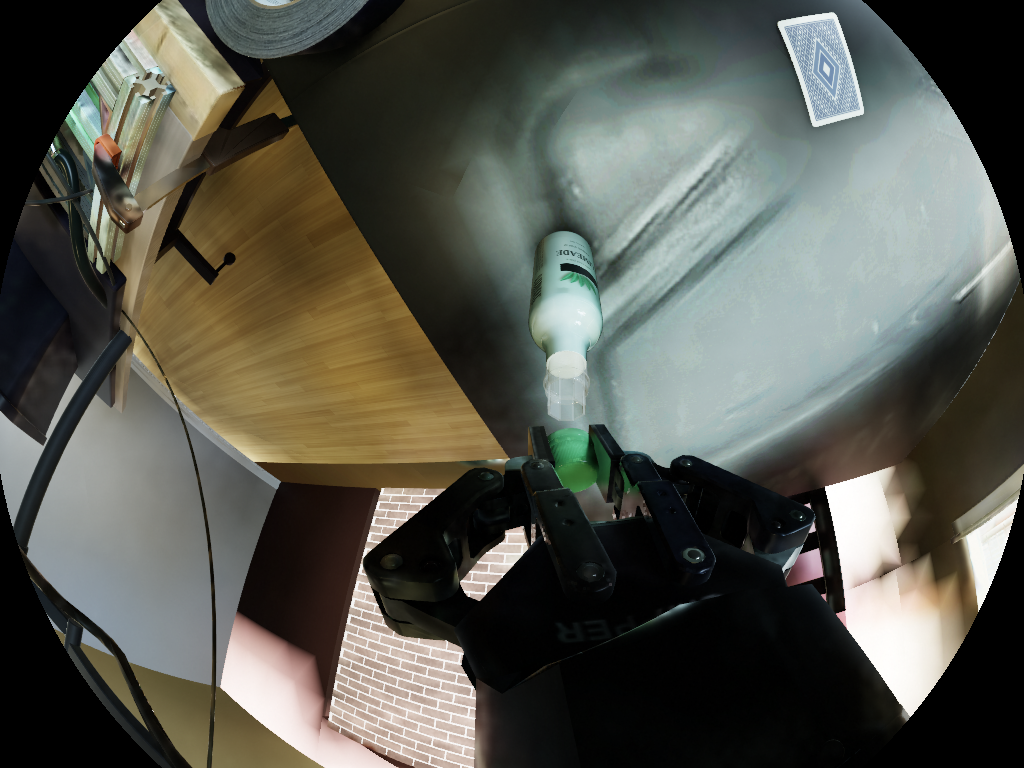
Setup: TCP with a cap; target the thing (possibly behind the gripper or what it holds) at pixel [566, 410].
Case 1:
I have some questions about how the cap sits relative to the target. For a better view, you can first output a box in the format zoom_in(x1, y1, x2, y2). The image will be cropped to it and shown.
zoom_in(500, 380, 640, 520)
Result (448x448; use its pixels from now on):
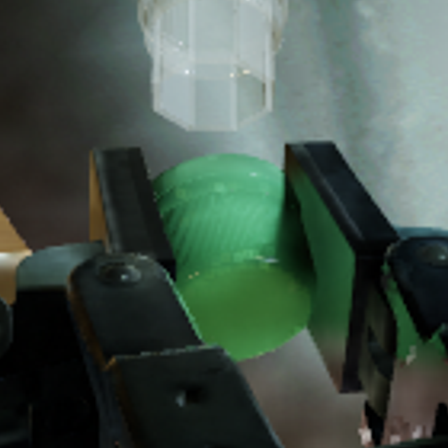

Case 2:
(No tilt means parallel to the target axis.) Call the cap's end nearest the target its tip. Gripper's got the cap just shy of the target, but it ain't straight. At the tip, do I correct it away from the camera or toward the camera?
Toward

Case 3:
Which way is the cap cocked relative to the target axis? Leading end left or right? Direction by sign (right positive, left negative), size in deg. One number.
-10

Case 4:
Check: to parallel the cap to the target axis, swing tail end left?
yes
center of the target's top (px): (212, 96)
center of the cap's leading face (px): (212, 211)
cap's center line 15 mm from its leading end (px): (230, 290)
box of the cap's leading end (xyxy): [129, 151, 295, 264]
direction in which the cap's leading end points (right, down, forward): [-0.06, -0.62, 0.78]

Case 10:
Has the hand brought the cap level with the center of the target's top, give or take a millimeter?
no
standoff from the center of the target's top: 21.5 mm
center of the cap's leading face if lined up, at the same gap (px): (211, 212)
